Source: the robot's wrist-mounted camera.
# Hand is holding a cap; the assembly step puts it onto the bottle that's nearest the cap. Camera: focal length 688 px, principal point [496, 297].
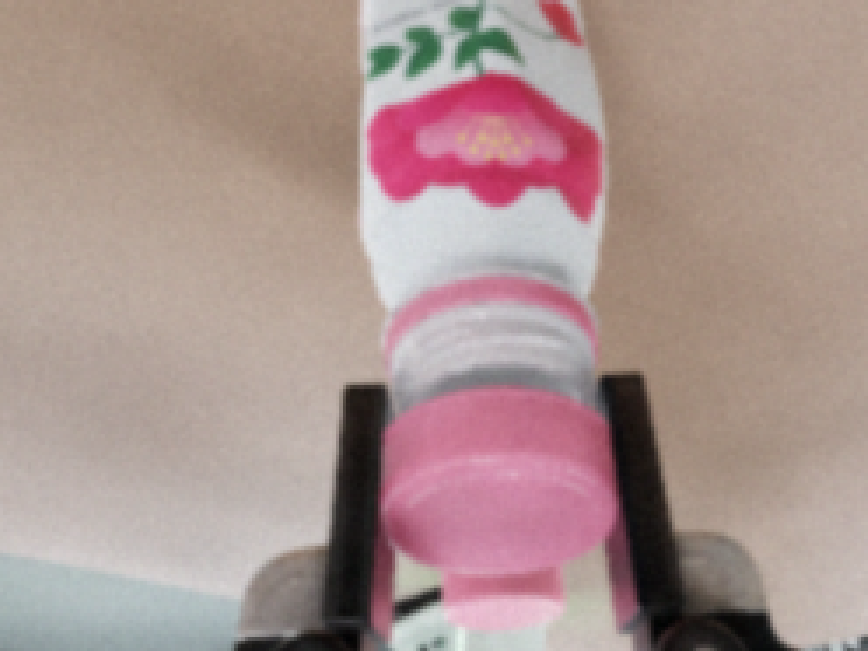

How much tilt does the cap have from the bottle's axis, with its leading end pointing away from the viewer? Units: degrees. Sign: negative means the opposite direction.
+6

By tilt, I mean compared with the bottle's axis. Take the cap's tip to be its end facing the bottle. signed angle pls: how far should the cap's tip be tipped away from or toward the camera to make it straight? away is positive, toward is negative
-6°

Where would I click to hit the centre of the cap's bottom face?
[496, 459]

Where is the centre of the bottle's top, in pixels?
[496, 415]

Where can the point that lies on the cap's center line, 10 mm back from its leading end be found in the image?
[499, 514]

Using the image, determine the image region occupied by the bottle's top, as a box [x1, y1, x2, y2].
[398, 359, 592, 459]

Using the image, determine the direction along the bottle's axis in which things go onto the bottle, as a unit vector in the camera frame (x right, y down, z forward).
[-0.06, -0.77, 0.64]

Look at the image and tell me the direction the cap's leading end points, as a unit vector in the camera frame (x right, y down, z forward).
[-0.04, -0.70, 0.71]

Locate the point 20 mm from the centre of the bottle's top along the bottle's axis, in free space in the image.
[504, 524]

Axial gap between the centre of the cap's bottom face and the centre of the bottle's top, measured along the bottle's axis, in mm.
8.9 mm

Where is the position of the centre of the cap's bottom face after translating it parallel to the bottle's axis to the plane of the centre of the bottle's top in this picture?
[493, 414]

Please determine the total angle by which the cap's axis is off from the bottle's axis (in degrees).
6
